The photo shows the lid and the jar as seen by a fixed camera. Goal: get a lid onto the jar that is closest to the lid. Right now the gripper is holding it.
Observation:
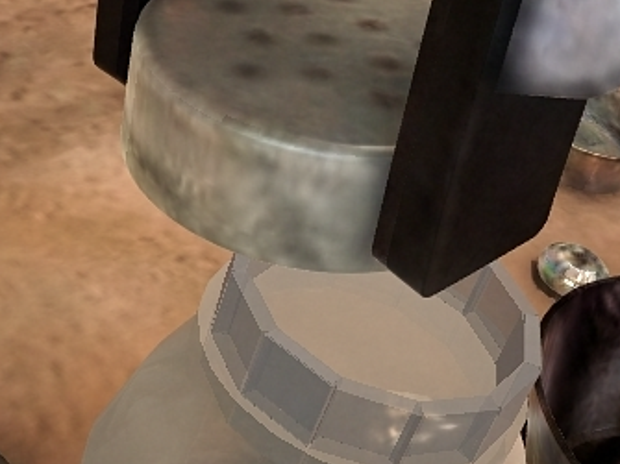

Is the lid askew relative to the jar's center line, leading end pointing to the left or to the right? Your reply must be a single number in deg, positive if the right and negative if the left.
7
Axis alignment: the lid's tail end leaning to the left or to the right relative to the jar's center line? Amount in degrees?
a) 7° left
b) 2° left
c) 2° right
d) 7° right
a
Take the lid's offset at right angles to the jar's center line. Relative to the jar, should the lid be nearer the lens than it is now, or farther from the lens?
Nearer
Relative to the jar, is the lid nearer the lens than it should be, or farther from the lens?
Farther
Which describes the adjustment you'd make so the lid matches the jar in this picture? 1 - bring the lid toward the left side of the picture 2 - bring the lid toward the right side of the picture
2
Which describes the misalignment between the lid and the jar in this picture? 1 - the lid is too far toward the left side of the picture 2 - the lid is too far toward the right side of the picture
1
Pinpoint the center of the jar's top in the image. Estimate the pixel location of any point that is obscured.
[389, 293]
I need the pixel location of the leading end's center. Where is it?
[301, 165]
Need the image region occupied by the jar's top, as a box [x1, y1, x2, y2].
[236, 191, 541, 414]
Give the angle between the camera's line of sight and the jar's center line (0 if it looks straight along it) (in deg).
53
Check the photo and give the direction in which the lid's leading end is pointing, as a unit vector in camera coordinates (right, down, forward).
[-0.16, 0.83, 0.54]
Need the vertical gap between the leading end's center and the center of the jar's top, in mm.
5
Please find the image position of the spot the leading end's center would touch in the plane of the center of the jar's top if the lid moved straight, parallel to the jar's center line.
[287, 201]
